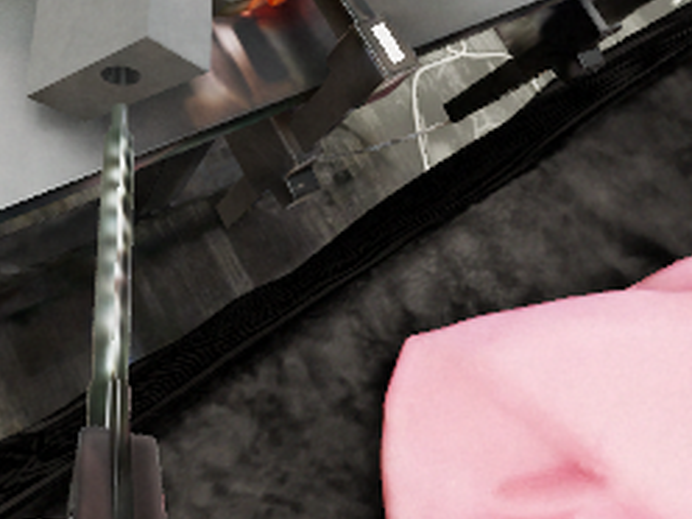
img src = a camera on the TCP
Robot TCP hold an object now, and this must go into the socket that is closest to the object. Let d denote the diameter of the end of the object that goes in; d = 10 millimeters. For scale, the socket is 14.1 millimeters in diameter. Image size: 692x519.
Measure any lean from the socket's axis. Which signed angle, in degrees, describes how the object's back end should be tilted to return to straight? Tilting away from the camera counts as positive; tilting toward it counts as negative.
+15°
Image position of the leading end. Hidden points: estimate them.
(119, 109)
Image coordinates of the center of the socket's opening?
(121, 75)
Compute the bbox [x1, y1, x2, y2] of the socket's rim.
[100, 65, 141, 85]
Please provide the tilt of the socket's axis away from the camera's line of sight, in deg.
62
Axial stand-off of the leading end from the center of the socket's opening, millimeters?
11 mm
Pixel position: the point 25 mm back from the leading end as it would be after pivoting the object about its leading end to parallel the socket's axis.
(114, 176)
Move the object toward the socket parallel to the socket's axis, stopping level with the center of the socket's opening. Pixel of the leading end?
(122, 80)
